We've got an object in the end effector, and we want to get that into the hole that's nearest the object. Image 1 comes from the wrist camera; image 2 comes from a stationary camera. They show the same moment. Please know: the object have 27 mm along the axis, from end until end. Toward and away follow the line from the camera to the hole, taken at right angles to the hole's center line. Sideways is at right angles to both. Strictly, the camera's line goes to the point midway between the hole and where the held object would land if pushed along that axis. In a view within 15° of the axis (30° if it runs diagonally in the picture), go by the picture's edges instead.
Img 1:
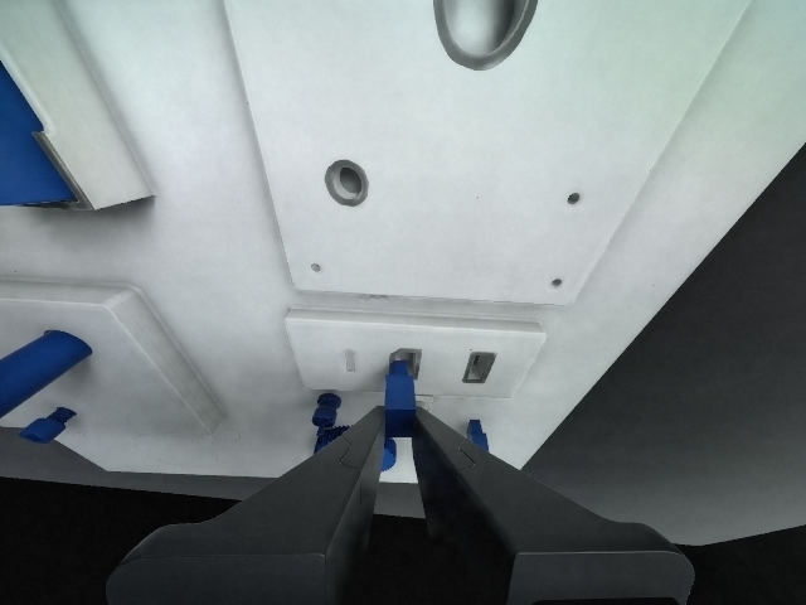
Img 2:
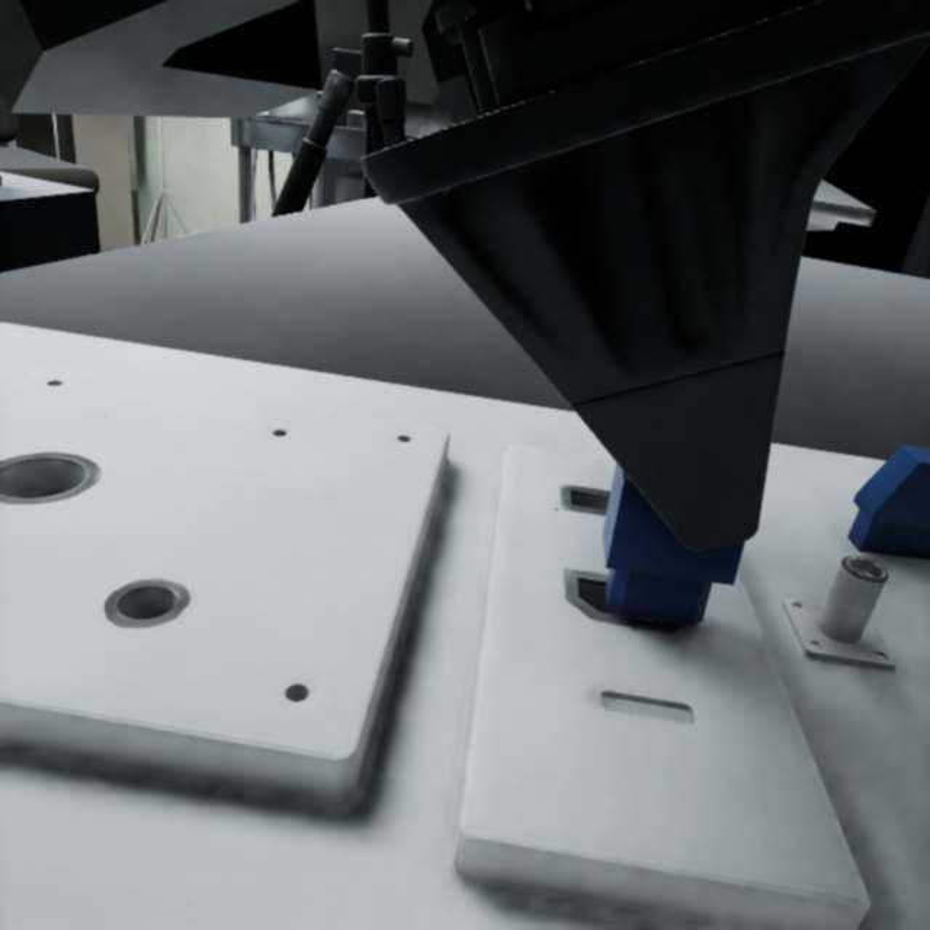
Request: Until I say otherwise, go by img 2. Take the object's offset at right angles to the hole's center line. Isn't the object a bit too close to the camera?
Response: Yes
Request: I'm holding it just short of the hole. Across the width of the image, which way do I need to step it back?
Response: To the left.
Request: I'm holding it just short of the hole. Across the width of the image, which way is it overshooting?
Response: To the right.
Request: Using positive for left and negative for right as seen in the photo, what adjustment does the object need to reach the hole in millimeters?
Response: +4.7 mm
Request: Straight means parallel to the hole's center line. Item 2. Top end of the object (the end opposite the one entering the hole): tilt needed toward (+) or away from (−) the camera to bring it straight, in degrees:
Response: 2°
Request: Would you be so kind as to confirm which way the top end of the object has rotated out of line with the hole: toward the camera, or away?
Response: Away
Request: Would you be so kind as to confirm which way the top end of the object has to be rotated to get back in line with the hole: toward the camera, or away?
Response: Toward
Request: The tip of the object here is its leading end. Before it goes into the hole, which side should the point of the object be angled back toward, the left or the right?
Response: It should be angled back toward the left.
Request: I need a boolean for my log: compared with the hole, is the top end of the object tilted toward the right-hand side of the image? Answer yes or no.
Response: no
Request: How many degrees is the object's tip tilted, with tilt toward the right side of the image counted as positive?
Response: 3°
